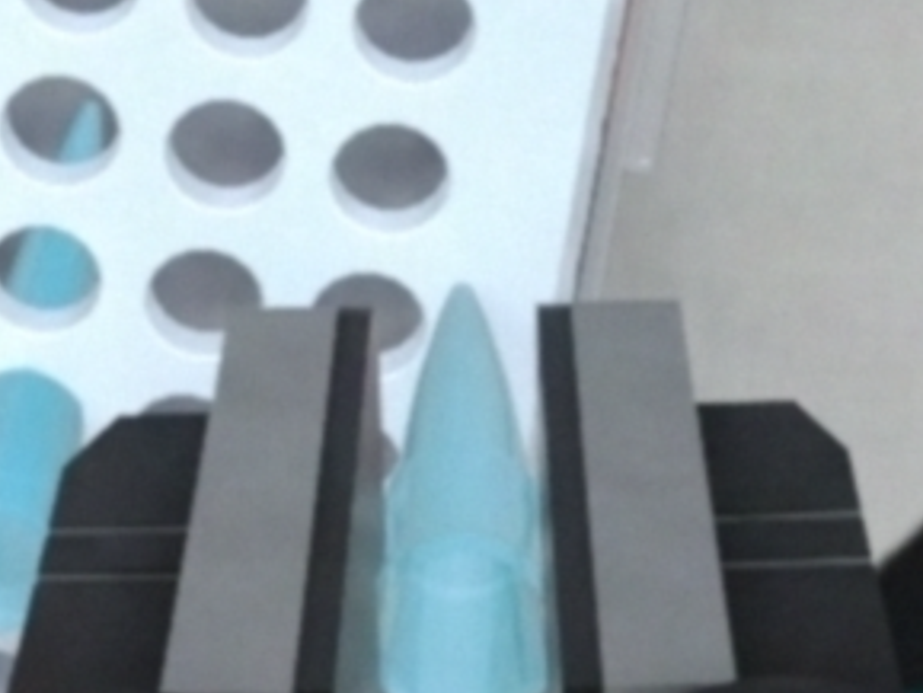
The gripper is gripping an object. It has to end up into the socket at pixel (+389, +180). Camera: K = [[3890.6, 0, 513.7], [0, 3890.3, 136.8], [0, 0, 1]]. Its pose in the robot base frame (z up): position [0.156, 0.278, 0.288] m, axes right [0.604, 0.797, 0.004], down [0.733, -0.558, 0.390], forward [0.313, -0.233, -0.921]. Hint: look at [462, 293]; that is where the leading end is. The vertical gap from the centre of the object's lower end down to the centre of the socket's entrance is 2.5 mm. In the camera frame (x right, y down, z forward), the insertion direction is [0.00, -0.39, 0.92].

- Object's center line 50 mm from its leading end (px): [462, 509]
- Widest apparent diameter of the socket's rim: 118 px
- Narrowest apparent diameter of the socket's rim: 108 px
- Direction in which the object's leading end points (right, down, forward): [-0.01, -0.18, 0.98]
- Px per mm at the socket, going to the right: 15.7
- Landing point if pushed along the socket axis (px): [462, 277]
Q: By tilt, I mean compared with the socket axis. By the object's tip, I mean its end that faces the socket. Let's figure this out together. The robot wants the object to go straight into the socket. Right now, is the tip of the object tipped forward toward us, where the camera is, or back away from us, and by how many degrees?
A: Back away from us, 12 degrees.
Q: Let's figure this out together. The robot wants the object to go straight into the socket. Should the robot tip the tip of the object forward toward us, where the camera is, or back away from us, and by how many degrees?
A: Forward toward us, 12 degrees.
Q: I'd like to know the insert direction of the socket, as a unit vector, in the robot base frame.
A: [0.00, 0.00, -1.00]
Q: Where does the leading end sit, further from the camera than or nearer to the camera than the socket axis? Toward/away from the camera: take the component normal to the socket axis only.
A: Further
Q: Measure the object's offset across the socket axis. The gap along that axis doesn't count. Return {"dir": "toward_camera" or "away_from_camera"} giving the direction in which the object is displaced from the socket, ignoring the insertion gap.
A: {"dir": "away_from_camera"}
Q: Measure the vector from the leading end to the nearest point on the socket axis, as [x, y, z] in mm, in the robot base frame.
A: [-8.2, 0.4, 0.0]
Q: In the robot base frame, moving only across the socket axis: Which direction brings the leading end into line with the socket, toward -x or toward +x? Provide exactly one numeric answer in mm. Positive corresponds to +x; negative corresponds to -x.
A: -8.2
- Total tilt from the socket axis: 12°
